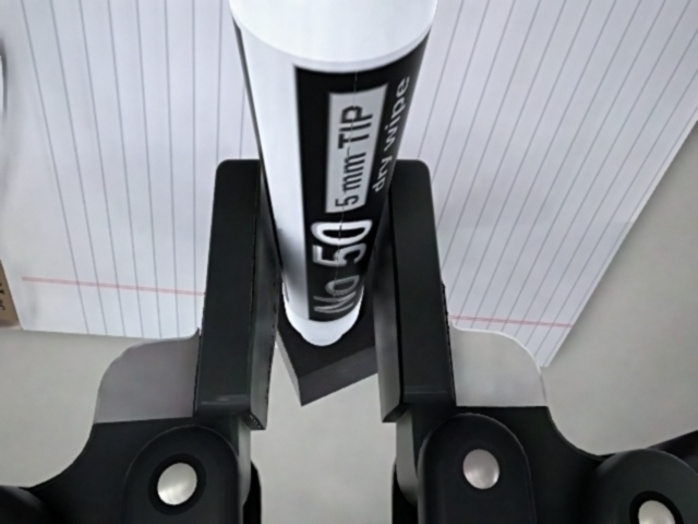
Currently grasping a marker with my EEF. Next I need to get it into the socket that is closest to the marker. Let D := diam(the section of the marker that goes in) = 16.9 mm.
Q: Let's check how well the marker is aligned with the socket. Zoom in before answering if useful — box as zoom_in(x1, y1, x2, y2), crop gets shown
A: zoom_in(190, 150, 520, 480)
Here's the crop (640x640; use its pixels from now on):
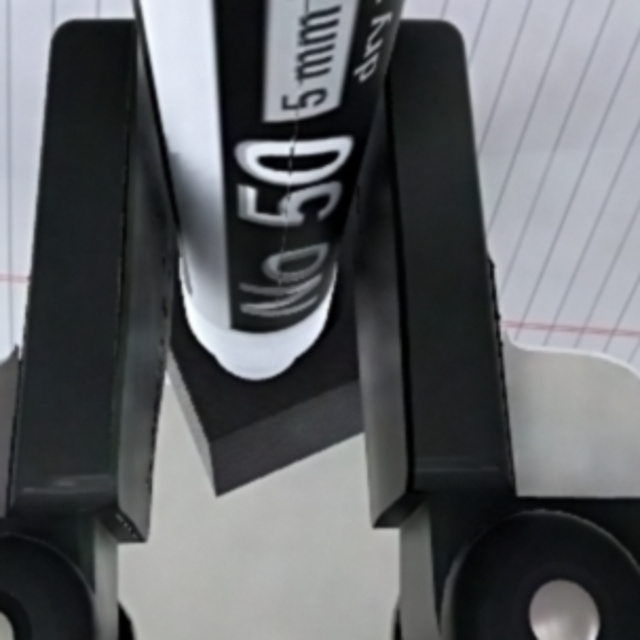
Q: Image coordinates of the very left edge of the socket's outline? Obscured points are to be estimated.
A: (213, 284)
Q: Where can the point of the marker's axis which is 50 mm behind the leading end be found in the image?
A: (263, 135)
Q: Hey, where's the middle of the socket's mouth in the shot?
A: (280, 288)
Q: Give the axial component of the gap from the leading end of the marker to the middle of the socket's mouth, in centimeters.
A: 0.90 cm
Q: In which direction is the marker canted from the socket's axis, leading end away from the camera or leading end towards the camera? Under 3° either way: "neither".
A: neither
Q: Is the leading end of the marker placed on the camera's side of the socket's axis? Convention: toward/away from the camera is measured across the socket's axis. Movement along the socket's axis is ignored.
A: yes
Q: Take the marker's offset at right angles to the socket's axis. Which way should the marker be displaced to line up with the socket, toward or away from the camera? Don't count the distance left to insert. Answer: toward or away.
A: away
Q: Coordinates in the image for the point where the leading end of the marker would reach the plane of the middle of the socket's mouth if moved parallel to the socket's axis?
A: (255, 356)
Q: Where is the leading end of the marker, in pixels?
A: (256, 334)
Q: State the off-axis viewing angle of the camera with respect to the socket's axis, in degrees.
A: 22°
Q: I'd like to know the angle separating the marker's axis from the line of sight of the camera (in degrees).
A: 19°
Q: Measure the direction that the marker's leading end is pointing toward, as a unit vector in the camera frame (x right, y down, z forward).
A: [-0.06, 0.44, 0.90]
